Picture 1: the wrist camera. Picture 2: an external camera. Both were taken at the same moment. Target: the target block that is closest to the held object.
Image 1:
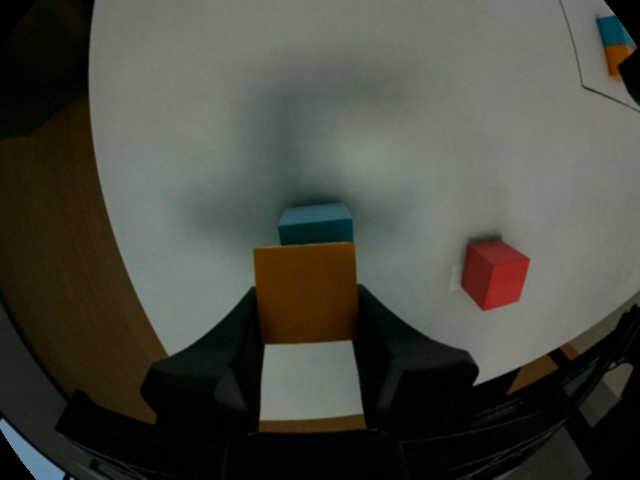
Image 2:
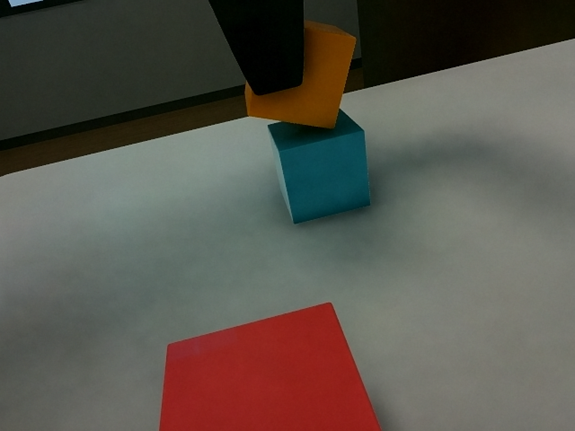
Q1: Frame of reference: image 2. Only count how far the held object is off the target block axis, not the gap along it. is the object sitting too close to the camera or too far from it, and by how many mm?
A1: too far from the camera, 5 mm

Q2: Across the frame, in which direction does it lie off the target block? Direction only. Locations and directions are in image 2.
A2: left

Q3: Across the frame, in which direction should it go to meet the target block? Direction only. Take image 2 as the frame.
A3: right

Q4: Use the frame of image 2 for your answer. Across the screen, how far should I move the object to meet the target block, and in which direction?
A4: 11 mm to the right

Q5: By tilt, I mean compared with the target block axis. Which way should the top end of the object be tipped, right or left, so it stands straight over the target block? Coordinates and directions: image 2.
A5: It should be tipped left.

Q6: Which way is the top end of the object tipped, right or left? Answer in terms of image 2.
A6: It's tipped right.
